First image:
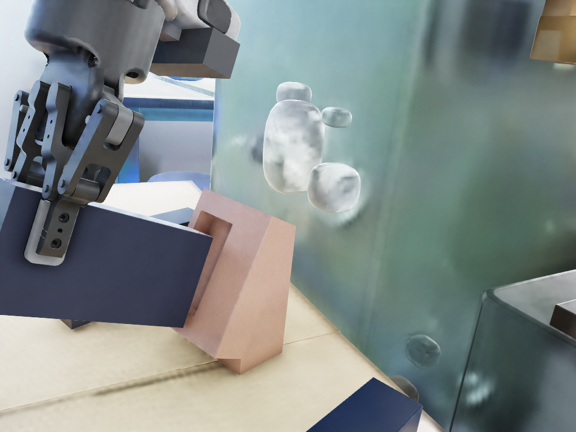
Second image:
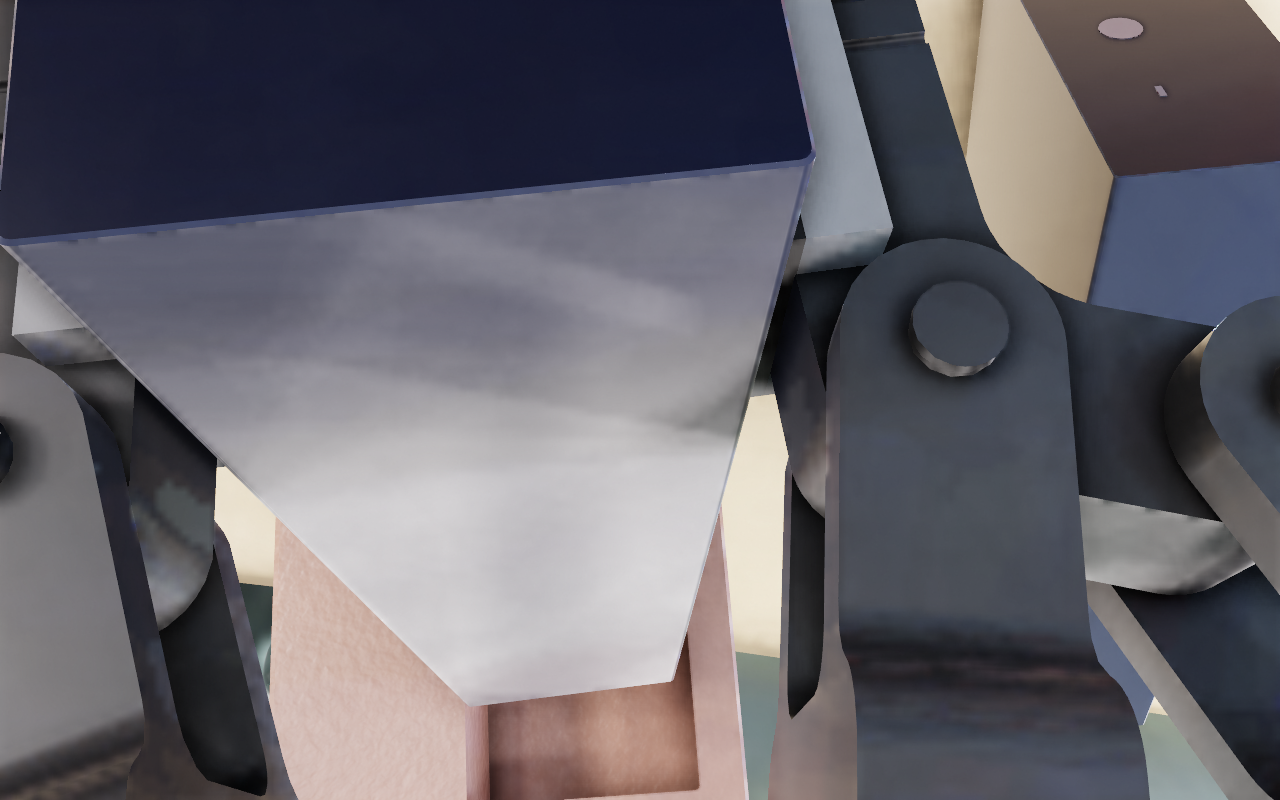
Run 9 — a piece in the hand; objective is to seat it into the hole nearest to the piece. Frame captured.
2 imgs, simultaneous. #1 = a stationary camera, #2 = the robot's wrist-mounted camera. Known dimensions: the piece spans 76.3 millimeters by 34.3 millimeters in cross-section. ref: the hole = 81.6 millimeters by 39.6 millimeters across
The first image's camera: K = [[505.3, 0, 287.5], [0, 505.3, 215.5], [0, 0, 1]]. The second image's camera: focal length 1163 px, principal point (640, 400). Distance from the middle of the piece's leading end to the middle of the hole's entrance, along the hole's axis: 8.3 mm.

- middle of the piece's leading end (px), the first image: (186, 276)
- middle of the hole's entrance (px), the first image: (197, 261)
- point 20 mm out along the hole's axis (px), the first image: (180, 257)
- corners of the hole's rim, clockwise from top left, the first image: (201, 209), (232, 224), (194, 316), (164, 297)
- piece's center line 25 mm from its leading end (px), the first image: (161, 272)
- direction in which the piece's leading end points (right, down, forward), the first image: [0.62, 0.22, 0.75]
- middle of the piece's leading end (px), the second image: (549, 475)
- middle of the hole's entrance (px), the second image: (570, 558)
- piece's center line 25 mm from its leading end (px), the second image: (539, 426)
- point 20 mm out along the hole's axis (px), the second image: (554, 535)
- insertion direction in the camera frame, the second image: [0.08, 0.32, 0.95]
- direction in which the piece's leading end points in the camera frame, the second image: [-0.01, 0.37, 0.93]
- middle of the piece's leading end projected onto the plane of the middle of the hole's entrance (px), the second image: (556, 486)
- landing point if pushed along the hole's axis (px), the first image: (193, 277)
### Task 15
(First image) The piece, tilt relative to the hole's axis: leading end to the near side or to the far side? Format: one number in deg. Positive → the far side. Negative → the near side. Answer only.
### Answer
-6.0
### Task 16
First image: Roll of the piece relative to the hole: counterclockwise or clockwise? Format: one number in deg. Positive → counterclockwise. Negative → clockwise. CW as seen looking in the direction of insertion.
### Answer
3.4
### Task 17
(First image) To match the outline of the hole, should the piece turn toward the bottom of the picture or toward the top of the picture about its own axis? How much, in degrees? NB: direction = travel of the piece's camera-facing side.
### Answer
3.4 degrees down
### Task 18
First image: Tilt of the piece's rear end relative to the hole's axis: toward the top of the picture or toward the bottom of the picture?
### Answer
down
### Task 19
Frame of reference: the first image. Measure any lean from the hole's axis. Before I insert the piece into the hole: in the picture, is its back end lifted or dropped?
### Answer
Dropped
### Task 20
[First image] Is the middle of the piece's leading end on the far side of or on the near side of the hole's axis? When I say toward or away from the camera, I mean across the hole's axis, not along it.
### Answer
far side
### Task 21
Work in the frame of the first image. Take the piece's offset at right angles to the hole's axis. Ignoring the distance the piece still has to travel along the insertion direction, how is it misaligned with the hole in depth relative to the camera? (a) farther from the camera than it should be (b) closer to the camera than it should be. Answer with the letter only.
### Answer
a
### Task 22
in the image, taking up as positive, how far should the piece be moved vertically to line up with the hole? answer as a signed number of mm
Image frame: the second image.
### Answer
-13.4 mm
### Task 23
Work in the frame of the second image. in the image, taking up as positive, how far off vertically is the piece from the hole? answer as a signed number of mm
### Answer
+13.4 mm
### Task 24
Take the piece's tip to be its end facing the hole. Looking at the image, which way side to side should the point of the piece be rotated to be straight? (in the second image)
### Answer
Right
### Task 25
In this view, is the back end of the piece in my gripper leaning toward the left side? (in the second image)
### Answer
No
